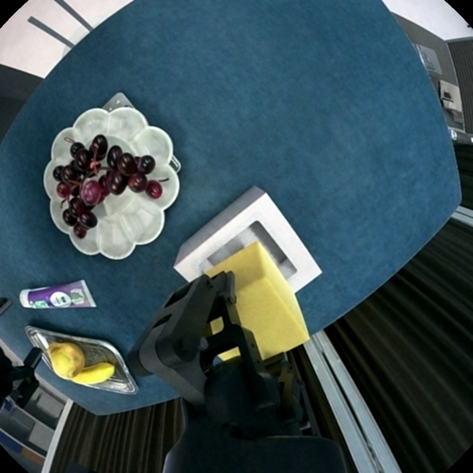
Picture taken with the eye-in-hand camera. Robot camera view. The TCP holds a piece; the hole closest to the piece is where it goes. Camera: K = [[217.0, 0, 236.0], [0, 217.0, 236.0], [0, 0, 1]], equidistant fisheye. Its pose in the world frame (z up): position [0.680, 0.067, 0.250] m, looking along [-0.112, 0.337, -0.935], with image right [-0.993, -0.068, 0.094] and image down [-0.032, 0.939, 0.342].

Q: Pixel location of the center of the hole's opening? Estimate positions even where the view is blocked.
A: [250, 269]
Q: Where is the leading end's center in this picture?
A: [246, 285]
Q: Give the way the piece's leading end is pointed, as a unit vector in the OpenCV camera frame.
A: [0.03, -0.31, 0.95]
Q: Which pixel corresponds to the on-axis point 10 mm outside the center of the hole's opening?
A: [251, 274]
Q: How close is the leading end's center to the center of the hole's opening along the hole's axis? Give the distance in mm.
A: 10 mm
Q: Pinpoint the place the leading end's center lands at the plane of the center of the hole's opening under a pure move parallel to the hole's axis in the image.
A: [245, 279]
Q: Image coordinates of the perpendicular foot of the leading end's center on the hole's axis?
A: [251, 274]
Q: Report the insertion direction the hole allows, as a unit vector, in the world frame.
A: [0.00, 0.00, -1.00]
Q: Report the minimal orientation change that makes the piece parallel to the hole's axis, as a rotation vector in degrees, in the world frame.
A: [-2, -7, 0]
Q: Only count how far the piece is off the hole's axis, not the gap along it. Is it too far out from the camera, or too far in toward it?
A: Too far out from the camera, 11 mm.
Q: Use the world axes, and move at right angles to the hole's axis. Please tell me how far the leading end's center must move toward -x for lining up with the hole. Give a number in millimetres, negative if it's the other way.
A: 4
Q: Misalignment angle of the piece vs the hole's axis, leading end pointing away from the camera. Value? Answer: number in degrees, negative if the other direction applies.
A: 4
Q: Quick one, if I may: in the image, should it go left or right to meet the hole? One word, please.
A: right
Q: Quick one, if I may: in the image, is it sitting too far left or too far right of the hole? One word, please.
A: left
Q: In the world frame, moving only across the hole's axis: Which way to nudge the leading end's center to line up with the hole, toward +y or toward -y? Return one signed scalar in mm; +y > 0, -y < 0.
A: -13
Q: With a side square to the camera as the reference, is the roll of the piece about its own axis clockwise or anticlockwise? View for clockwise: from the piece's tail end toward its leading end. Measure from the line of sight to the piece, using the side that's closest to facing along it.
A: Anticlockwise
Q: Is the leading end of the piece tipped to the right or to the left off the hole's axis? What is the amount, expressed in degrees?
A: 7 degrees right
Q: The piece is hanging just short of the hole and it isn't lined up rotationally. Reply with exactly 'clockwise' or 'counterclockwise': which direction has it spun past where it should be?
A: clockwise
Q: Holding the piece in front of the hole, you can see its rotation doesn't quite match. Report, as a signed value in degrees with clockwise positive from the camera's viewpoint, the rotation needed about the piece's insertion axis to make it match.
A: -4 degrees
